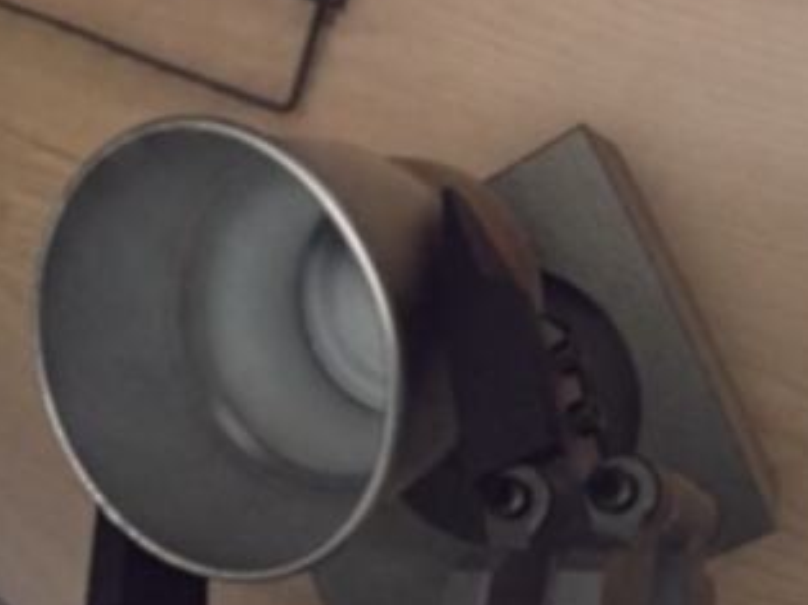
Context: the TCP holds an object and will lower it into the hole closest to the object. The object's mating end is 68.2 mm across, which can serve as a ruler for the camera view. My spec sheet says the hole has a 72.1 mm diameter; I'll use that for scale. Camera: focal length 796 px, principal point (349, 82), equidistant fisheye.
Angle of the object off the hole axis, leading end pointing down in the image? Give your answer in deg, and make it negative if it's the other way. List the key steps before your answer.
Leading end at (409, 295)
50 mm back along its center line: (296, 328)
If it were straight, that would be at (290, 296)
The difference has a component of 32.3 px down in the image
At about 5.14 px/mm, that's 32.3 / 5.14 = 6.3 mm
Its rear end leans asin(6.3 / 50) = 7° that way, so its leading end points up in the image
So: -7
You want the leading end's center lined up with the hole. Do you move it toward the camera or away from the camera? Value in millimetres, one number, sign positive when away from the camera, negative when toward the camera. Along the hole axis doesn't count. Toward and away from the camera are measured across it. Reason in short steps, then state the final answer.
Leading end at (409, 295), hole at (494, 408)
Gap along the axis ≈ 6.8 mm
Pushed straight in, it lands at (421, 295)
Its miss has a component of 51.2 px away from the camera
Scale that way ≈ 3.71 px/mm
Offset = 51.2 / 3.71 = 13.8 mm
So: -13.8
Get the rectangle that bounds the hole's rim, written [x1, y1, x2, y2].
[366, 262, 640, 548]
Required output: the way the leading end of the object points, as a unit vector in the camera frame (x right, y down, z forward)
[0.49, 0.10, 0.86]
